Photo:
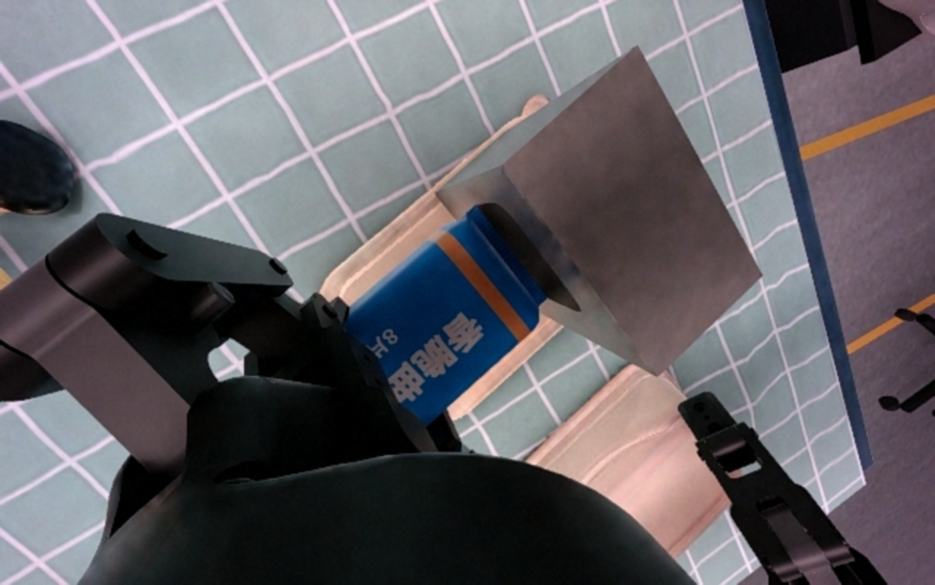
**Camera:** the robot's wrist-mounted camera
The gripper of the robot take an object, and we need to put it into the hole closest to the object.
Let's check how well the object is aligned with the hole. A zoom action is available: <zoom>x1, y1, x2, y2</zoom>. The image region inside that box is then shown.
<zoom>360, 140, 630, 410</zoom>
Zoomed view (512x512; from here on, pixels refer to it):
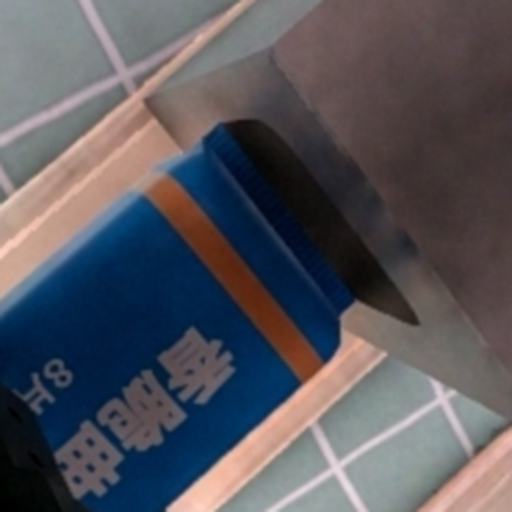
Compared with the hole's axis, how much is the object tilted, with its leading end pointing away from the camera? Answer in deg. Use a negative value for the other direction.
0
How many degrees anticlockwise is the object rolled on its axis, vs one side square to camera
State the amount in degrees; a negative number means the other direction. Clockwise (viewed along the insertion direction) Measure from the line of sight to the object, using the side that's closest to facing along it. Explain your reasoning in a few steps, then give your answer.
Across its leading end, its midline runs from [225, 129] to [351, 294]
Square to the camera, that would run from [220, 134] to [361, 296]
So it's rolled about 16° clockwise
Final answer: -16
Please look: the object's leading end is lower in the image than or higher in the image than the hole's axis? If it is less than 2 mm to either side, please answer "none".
Higher
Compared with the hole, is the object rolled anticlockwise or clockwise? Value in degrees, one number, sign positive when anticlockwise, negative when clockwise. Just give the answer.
1
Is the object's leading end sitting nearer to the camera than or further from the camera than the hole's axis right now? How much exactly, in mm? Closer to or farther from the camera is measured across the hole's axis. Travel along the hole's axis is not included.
Unclear from this view: somewhere between 7.0 mm nearer and 4.0 mm further. A closer look or another angle would help.
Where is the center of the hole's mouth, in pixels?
[315, 222]
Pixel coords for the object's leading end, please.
[291, 215]
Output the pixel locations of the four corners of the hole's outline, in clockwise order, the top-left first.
[211, 123], [267, 115], [433, 335], [349, 298]
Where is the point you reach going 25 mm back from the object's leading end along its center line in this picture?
[205, 290]
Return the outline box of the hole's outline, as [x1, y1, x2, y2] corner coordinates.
[211, 115, 433, 335]
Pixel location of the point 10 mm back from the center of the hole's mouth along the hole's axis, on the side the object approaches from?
[282, 253]
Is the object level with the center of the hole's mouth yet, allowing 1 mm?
No
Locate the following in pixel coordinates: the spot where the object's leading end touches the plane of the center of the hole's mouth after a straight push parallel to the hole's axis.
[301, 205]
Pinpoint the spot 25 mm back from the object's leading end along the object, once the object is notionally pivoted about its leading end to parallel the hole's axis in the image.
[207, 292]
